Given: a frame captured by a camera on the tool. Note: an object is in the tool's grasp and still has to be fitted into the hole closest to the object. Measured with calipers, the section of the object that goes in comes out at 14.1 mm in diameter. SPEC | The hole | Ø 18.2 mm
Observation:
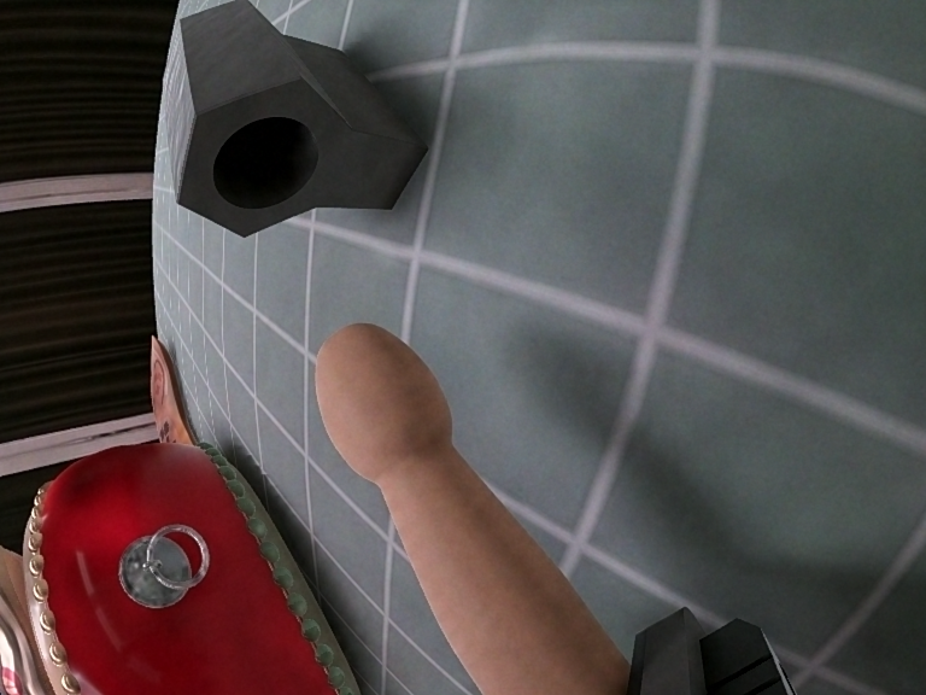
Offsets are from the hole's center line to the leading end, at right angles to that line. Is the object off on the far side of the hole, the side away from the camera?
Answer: Yes
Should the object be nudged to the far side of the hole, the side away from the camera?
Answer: No
